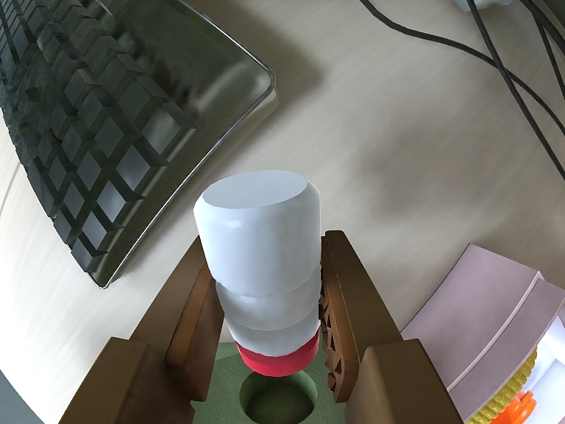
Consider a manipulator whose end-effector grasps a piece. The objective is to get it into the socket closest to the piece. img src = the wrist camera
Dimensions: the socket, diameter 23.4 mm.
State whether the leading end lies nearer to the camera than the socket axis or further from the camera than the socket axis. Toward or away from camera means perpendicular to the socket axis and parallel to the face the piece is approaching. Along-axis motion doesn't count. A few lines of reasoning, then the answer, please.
Leading end at (279, 345), socket at (278, 394)
Gap along the axis ≈ 18.7 mm
Pushed straight in, it lands at (281, 380)
Its miss has a component of 13.7 px further from the camera
Scale that way ≈ 2.65 px/mm
Offset = 13.7 / 2.65 = 5.2 mm
Answer: Further

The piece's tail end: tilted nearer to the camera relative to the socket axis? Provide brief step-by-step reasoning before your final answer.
If it were straight, the piece would be seen about 39° from end-on
It's seen about 36° from end-on
Its tail end leans 39 - 36 = 3° nearer to the camera, so its leading end points further from the camera
Answer: Yes

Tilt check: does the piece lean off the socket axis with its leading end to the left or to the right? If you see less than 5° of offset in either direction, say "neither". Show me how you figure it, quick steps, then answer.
Leading end at (279, 345)
30 mm back along its center line: (264, 254)
If it were straight, that would be at (272, 248)
The difference has a component of 9.0 px to the left
At about 5.1 px/mm, that's 9.0 / 5.1 = 1.8 mm
Its tail end leans asin(1.8 / 30) = 3° that way, so its leading end points to the right
Answer: neither
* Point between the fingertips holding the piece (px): (270, 258)
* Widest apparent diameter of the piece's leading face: 79 px
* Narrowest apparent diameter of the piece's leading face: 62 px
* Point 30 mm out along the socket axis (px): (272, 332)
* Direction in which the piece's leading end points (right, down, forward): [0.09, 0.90, 0.43]
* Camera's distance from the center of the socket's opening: 8.5 cm
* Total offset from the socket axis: 5.4 mm
